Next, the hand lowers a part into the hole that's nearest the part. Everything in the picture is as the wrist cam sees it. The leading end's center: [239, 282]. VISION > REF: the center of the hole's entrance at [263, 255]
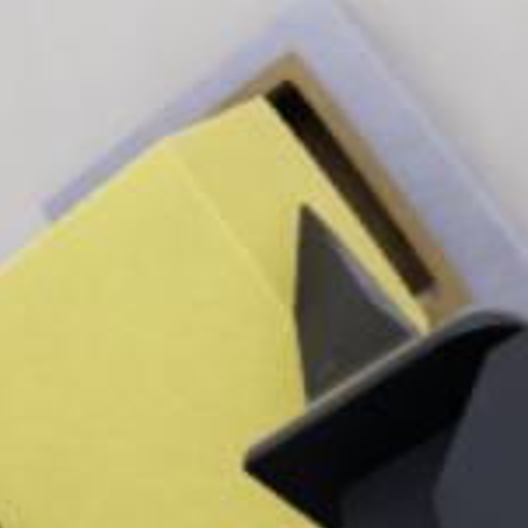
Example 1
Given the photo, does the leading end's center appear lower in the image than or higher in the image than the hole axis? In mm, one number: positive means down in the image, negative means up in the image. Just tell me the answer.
+3

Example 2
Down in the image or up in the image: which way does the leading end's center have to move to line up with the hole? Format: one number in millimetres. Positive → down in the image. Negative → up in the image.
-3

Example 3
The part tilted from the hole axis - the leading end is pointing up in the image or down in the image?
Up

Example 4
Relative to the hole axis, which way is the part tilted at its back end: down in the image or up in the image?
Down

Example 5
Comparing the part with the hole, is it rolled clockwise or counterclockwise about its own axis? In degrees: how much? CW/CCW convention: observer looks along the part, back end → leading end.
0°

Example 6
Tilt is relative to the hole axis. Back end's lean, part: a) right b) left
a

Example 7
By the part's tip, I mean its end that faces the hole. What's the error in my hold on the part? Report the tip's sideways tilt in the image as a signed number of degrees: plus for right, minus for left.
-2°

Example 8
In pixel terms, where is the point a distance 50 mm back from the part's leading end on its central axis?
[156, 393]

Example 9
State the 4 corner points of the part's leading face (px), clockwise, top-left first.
[63, 247], [264, 91], [436, 321], [215, 463]

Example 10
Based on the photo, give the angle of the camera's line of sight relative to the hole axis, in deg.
21°

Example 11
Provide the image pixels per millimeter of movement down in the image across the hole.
4.1

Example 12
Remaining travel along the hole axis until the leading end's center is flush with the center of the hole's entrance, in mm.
15 mm

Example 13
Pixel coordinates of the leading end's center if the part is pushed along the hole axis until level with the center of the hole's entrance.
[258, 266]

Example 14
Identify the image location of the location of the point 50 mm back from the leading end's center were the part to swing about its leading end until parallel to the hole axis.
[143, 361]
